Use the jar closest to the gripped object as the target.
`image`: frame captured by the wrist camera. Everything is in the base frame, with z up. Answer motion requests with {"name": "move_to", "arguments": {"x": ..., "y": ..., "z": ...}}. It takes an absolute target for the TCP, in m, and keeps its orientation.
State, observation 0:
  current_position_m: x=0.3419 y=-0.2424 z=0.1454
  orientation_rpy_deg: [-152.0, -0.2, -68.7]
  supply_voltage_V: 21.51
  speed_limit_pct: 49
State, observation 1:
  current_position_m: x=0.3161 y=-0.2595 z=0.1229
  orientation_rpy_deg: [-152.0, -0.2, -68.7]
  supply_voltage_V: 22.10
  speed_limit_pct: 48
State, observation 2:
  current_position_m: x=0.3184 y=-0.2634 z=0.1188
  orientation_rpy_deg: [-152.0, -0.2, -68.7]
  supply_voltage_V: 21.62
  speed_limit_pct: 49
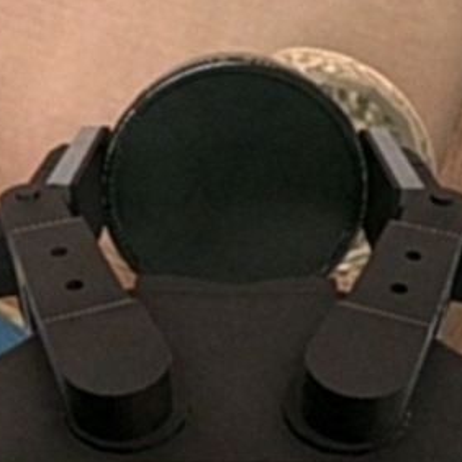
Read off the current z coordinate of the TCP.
0.1188

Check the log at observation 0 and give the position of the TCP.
x=0.3419 y=-0.2424 z=0.1454

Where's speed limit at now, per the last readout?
49%
